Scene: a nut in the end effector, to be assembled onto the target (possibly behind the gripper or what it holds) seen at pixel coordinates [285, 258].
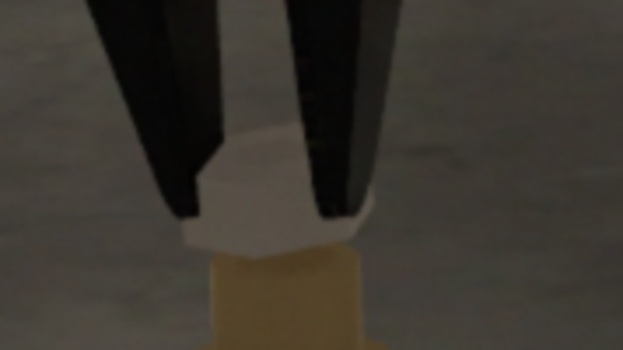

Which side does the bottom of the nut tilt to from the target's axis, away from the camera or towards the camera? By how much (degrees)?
3° away
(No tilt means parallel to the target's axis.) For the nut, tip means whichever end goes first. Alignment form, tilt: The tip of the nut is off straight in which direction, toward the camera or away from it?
The tip is off straight by 3° away from the camera.
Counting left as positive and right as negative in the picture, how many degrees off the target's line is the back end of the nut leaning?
5°
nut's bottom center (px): (279, 225)
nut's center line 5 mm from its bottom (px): (271, 153)
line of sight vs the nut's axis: 72°
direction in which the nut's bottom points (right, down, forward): [0.15, 0.90, 0.41]
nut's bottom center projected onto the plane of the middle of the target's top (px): (280, 256)
